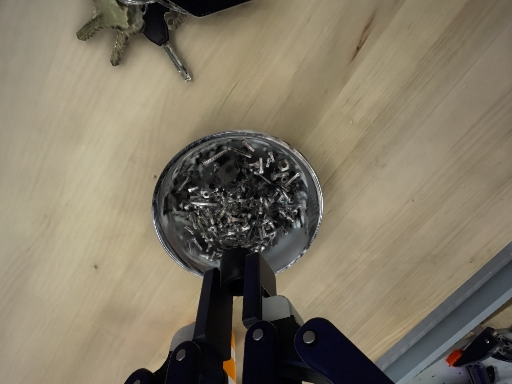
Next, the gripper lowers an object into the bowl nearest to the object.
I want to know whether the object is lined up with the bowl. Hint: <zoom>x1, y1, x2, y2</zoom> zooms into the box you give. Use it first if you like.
<zoom>70, 50, 360, 340</zoom>
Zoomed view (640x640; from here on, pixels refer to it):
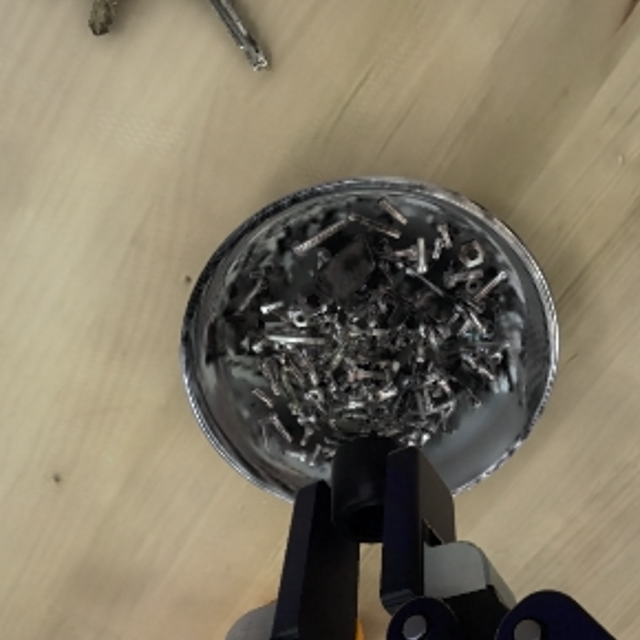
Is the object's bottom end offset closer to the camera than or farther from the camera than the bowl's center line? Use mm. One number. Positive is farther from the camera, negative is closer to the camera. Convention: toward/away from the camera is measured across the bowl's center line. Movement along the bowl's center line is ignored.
-13.3
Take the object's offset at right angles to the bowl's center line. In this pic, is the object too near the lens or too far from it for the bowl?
Too near
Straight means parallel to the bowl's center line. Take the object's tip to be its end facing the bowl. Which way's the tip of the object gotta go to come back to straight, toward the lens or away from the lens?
Away
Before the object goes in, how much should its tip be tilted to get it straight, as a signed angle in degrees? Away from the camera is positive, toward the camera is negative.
+15°
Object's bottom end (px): (371, 461)
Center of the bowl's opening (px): (373, 370)
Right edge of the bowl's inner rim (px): (552, 365)
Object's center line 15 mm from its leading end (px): (374, 514)
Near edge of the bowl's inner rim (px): (370, 186)
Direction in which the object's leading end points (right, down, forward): [-0.10, -0.61, 0.79]
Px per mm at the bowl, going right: 2.6
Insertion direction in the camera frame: [-0.07, -0.38, 0.92]
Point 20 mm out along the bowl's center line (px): (374, 397)
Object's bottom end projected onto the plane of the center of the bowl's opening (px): (370, 338)
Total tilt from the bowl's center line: 15°
